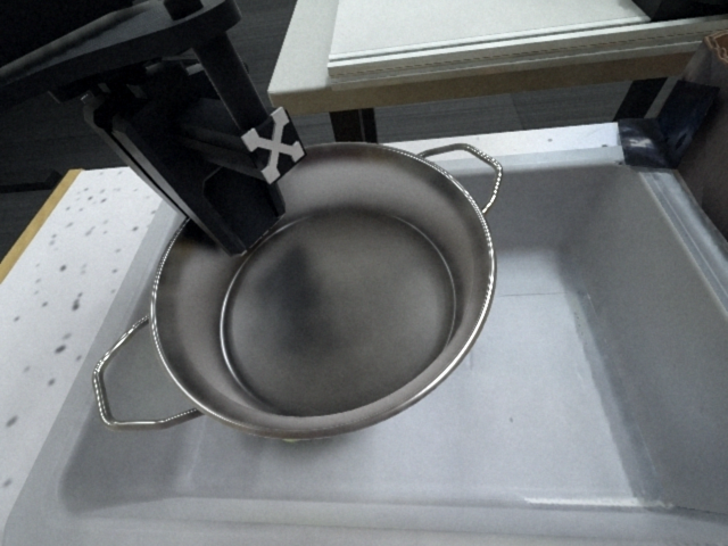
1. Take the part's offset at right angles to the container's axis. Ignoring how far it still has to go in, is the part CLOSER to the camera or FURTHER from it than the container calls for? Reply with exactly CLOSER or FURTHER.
CLOSER

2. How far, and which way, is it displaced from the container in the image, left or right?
21 mm left

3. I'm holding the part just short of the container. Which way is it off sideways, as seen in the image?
Left.

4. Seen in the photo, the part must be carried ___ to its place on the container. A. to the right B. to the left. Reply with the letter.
A
